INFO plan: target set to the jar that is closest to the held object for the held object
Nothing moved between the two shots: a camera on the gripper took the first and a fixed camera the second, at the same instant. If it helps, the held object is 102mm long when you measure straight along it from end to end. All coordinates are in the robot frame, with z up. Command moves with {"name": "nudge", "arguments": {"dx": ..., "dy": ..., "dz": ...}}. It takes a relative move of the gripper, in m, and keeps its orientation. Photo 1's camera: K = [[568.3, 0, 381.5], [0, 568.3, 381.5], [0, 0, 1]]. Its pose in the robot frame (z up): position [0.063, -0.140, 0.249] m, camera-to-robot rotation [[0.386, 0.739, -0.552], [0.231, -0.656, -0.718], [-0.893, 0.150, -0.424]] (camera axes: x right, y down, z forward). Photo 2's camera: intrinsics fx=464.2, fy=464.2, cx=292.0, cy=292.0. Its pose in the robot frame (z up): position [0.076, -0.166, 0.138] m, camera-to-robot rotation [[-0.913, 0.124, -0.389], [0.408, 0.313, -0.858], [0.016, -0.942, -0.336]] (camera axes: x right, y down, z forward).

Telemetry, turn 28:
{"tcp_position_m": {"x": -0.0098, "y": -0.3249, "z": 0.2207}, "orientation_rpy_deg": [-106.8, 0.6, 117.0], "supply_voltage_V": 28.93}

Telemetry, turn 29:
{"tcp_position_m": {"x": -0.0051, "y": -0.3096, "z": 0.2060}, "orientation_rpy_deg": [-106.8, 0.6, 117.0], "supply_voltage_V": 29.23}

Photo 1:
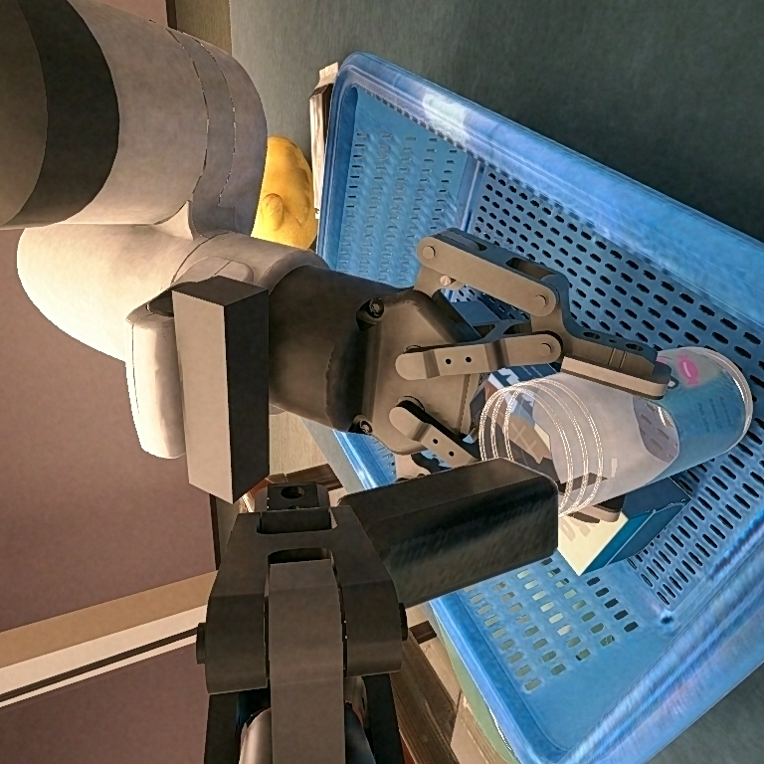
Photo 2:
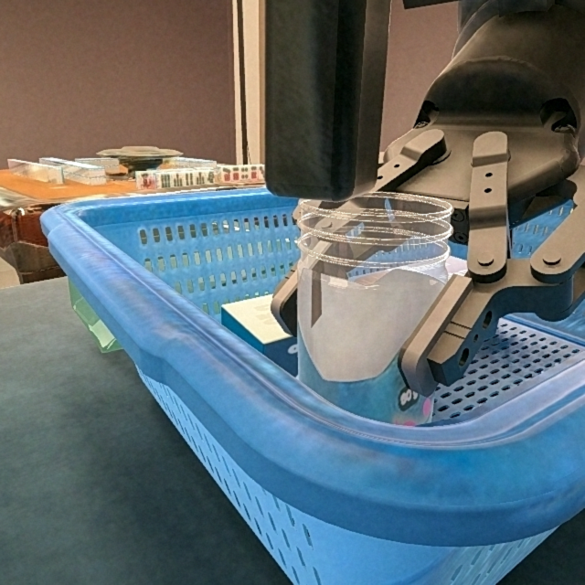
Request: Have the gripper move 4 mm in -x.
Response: {"name": "nudge", "arguments": {"dx": -0.0040, "dy": 0.0000, "dz": 0.0000}}
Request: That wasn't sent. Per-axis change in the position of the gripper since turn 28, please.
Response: {"x": 0.0047, "y": 0.0153, "z": -0.0147}
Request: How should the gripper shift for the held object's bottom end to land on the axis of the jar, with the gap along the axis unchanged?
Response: {"name": "nudge", "arguments": {"dx": -0.0170, "dy": 0.0063, "dz": 0.0000}}
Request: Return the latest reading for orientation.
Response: [-106.8, 0.6, 117.0]
